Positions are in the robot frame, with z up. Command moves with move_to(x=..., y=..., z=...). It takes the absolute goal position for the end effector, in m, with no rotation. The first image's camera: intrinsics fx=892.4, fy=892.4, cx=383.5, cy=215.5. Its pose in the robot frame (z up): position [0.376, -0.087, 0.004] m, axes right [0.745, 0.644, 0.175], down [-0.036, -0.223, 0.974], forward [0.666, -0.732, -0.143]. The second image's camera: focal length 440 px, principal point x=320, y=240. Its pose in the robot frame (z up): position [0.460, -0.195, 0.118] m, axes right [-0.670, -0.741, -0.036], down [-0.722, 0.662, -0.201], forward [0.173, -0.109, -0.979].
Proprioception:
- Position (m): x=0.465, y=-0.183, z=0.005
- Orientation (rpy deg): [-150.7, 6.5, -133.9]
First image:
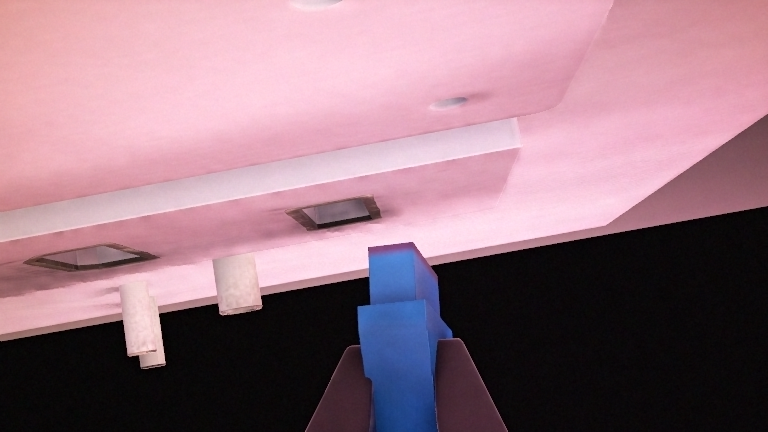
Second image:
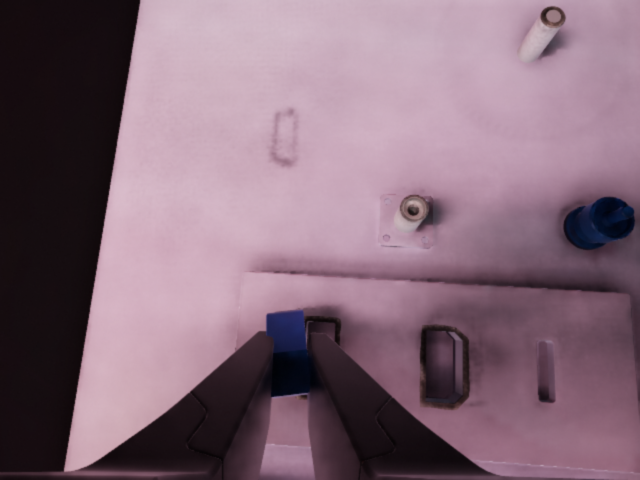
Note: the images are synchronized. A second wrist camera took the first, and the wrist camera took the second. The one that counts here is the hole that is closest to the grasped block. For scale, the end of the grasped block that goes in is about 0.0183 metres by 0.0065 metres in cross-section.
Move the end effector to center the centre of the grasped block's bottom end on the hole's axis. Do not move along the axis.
move_to(x=0.456, y=-0.186, z=0.005)
